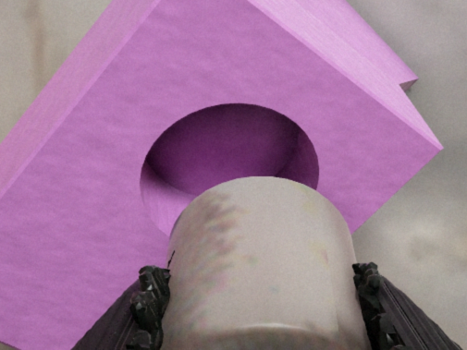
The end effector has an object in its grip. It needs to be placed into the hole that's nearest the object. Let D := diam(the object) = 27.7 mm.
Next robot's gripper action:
Swing the object's back end 7° to the right, pivoting on its leading end. Move the object 2.3 mm to the left. Then guide it straight in.
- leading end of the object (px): (260, 249)
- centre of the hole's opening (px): (230, 182)
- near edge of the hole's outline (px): (213, 105)
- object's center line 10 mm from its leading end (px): (261, 295)
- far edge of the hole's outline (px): (246, 249)
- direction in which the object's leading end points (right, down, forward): [-0.01, -0.50, 0.87]
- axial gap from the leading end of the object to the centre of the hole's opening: 20.7 mm
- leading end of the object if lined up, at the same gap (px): (246, 259)
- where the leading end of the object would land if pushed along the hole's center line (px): (242, 173)
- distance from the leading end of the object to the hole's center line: 2.7 mm
